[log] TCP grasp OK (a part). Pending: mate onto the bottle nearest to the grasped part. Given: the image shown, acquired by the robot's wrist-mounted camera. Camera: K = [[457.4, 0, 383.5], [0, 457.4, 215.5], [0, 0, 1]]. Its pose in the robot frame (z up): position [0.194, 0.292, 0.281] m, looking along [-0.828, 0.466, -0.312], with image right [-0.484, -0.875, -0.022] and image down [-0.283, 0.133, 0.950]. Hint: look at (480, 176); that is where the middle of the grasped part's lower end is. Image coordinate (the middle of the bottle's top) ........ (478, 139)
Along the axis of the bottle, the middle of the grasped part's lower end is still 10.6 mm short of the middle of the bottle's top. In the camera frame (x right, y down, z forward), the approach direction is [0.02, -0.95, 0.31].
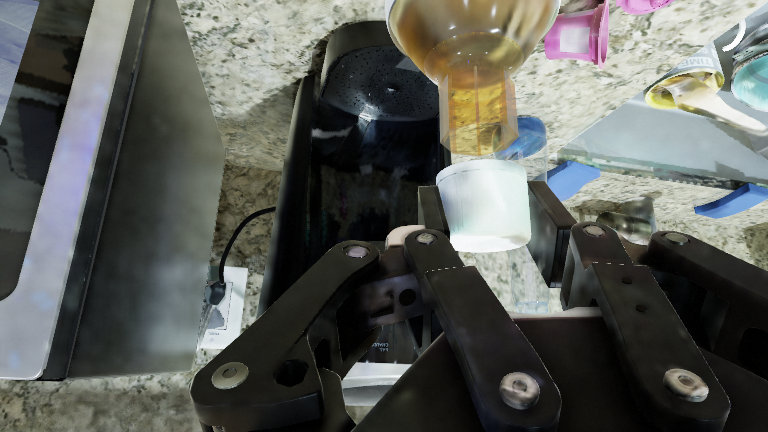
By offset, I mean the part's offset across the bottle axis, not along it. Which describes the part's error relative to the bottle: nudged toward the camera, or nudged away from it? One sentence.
It's nudged away from the camera.
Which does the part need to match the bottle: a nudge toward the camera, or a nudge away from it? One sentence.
It needs a nudge toward the camera.
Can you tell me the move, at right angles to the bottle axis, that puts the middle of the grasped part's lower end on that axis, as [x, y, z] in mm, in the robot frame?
[7.8, -2.4, 0.0]
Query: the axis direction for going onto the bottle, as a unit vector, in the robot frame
[0.00, 0.00, -1.00]
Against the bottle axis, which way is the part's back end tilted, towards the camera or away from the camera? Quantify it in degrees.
Away, 1°
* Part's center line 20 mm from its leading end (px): (482, 230)
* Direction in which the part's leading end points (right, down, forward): [0.03, -0.95, 0.30]
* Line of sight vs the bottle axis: 63°
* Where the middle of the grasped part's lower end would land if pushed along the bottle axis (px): (478, 150)
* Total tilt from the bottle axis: 1°
